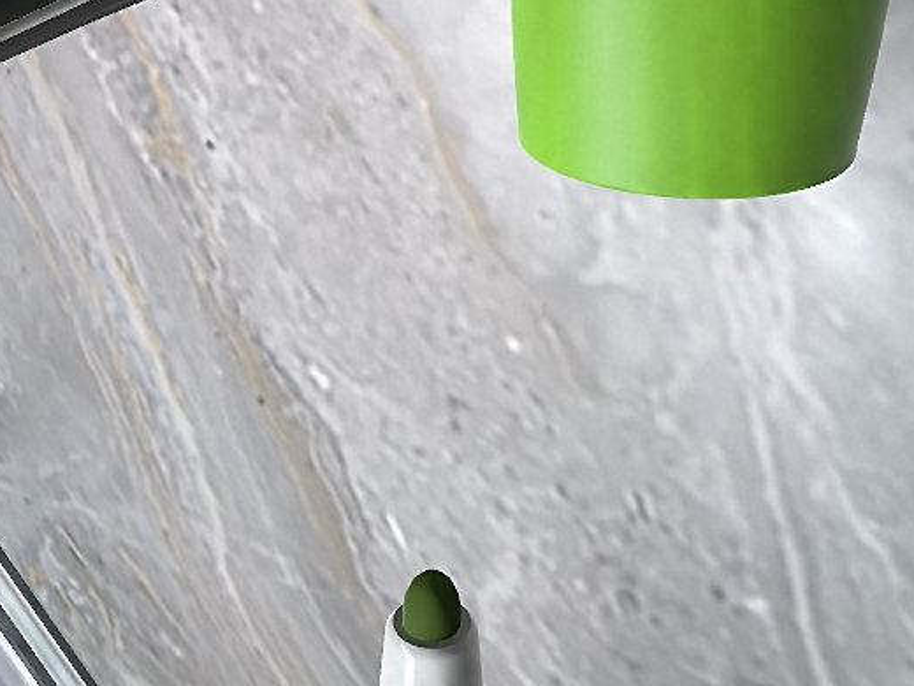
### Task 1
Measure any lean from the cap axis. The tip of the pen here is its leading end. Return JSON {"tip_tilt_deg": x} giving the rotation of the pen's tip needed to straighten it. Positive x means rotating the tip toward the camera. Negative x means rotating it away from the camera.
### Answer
{"tip_tilt_deg": -2.3}
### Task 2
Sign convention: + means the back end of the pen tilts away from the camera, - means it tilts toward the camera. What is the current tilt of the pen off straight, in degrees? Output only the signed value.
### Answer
+2.3
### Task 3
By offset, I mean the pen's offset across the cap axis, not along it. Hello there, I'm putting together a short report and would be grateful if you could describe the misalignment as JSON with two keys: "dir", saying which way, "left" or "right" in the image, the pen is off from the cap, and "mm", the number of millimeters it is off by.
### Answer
{"dir": "left", "mm": 8.8}
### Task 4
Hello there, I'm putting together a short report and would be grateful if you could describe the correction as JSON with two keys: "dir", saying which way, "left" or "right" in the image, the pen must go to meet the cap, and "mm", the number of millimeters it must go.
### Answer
{"dir": "right", "mm": 8.8}
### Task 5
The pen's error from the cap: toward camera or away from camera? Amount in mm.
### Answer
Away from camera, 4.7 mm.
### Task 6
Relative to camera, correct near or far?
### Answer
Near
